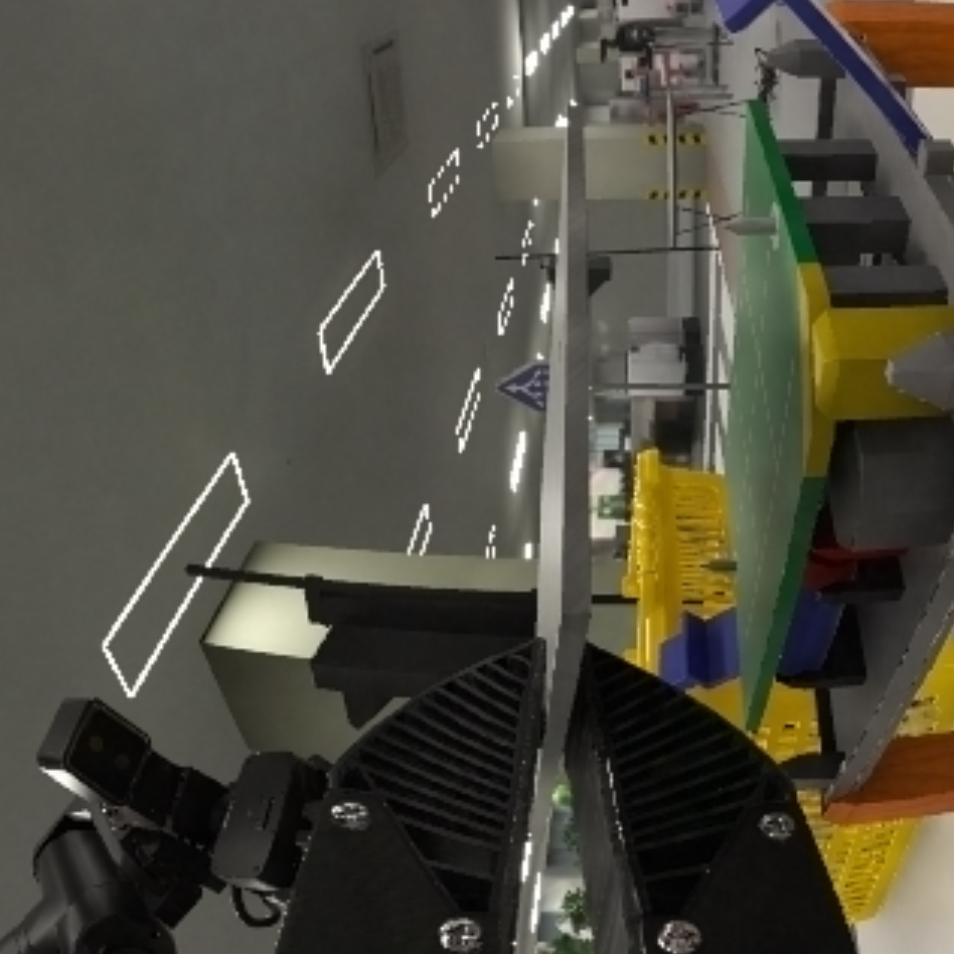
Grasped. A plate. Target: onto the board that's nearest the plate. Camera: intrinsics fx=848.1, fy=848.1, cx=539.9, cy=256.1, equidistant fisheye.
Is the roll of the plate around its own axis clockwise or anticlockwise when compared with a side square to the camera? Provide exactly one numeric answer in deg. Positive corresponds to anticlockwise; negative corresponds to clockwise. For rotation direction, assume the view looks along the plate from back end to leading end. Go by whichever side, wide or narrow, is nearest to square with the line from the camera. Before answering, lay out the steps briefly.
Across its leading end, its midline runs from [558, 773] to [566, 325]
Square to the camera, that would run from [550, 771] to [574, 251]
So it's rolled about 34° anticlockwise
So: +34

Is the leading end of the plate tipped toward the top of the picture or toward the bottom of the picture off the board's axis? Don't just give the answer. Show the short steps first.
Leading end at [563, 511]
10 mm back along its center line: [520, 509]
If it were straight, that would be at [520, 510]
The difference has a component of 1.5 px toward the top of the picture
At about 4.22 px/mm, that's 1.5 / 4.22 = 0.4 mm
Its back end leans asin(0.4 / 10) = 2° that way, so its leading end points toward the bottom of the picture
So: down

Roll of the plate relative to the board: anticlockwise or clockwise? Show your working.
Across its leading end, its midline runs from [558, 773] to [566, 325]
Matched to the board, that would run from [560, 763] to [564, 341]
So it's rolled about 5° clockwise
So: clockwise

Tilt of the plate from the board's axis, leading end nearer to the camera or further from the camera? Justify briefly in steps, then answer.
If it were straight, the plate would be seen about 95° from end-on
It's seen about 88° from end-on
Its back end leans 95 - 88 = 7° nearer to the camera, so its leading end points further from the camera
So: further
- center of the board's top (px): [754, 429]
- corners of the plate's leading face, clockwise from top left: [583, 104], [591, 613], [542, 843], [553, 474]
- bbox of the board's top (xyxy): [723, 101, 809, 715]
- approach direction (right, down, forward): [0.99, -0.02, -0.12]
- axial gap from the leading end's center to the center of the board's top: 45.6 mm
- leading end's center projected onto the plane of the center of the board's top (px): [759, 509]
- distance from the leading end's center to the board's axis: 20.5 mm
